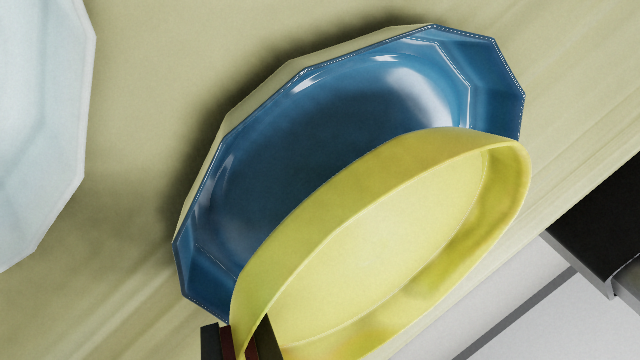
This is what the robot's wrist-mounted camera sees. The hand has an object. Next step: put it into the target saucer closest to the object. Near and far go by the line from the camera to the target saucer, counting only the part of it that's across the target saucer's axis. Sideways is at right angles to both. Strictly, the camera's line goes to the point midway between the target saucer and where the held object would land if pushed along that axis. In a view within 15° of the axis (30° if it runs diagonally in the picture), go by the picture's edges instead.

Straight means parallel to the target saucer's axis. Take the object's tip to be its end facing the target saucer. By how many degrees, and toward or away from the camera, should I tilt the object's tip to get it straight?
5 degrees, away from the camera.

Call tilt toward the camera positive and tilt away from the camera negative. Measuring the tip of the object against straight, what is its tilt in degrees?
+5°

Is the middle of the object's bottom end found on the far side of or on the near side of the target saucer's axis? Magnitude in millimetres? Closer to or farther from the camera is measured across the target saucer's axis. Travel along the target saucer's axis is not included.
5.8 mm to the near side

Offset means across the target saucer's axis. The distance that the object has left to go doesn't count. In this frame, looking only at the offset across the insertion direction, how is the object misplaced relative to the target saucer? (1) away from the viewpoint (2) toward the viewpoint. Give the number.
2

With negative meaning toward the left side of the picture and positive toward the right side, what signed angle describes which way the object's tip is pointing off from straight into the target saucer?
-4°

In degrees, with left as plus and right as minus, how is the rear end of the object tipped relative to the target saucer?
-4°
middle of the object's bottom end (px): [368, 247]
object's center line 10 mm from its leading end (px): [386, 270]
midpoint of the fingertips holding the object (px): [241, 351]
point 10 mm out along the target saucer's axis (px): [385, 232]

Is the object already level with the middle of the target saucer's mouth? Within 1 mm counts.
no
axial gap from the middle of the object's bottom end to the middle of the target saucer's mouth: 13.9 mm
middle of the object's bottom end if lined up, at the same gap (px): [391, 240]
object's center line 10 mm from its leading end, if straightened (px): [384, 271]
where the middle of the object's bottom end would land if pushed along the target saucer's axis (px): [347, 219]
